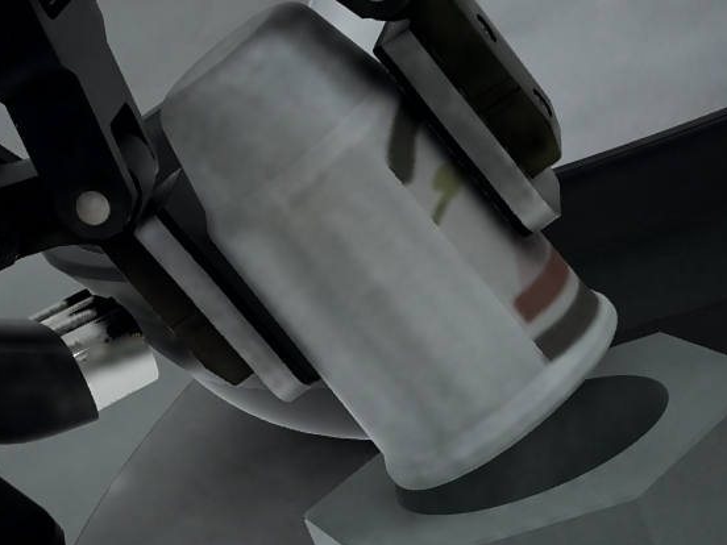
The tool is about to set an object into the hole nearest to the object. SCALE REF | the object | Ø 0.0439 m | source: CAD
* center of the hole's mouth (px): (529,443)
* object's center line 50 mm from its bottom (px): (308,156)
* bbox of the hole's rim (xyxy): [395, 375, 668, 514]
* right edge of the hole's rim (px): (666,388)
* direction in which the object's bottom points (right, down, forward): [0.63, 0.74, 0.22]
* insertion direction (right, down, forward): [0.38, 0.88, 0.27]
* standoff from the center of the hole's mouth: 0.8 cm
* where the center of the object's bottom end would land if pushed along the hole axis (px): (524,440)

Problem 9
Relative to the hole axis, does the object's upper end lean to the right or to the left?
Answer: left

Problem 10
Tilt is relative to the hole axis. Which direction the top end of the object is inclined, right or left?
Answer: It is inclined to the left.
